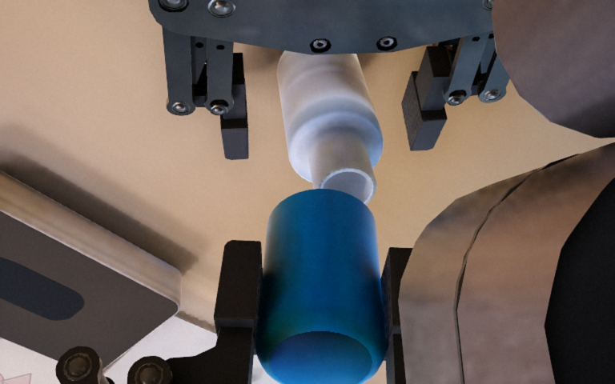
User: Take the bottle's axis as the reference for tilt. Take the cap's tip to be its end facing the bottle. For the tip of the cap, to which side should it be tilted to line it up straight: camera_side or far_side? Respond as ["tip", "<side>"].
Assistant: ["tip", "camera_side"]
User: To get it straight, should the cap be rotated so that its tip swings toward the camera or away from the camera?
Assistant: Toward the camera
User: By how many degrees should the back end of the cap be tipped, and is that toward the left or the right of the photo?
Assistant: 7.2°, toward the right.
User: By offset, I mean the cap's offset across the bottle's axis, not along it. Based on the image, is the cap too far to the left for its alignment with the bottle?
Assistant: Yes
